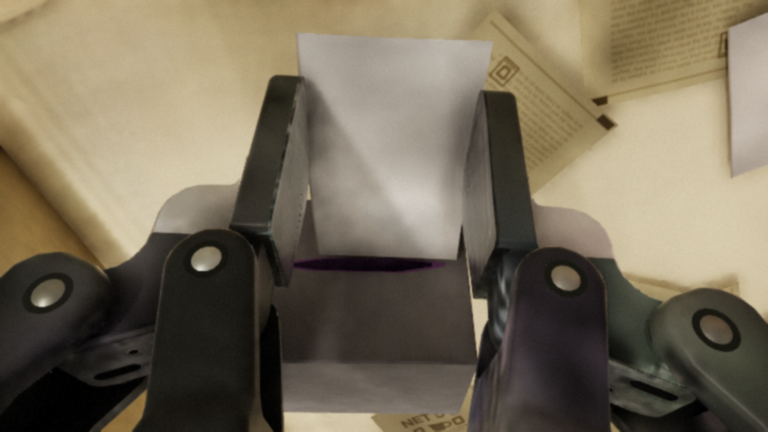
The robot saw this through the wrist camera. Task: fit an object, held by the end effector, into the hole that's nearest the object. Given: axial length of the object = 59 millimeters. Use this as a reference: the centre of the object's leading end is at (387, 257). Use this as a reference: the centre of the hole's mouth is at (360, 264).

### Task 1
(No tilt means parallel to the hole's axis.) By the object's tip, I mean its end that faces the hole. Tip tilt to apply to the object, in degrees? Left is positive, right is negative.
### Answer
-3°

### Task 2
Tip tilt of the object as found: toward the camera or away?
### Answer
As found, the tip is tilted 14° toward the camera.

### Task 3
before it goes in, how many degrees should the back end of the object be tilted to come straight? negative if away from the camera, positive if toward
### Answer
+14°

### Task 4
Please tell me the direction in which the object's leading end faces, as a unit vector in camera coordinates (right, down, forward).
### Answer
[-0.01, 0.78, 0.63]

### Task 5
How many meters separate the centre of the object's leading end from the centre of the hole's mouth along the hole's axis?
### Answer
0.001 m

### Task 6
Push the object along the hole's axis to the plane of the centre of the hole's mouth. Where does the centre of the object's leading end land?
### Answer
(387, 259)

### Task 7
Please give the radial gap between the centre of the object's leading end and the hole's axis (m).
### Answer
0.007 m
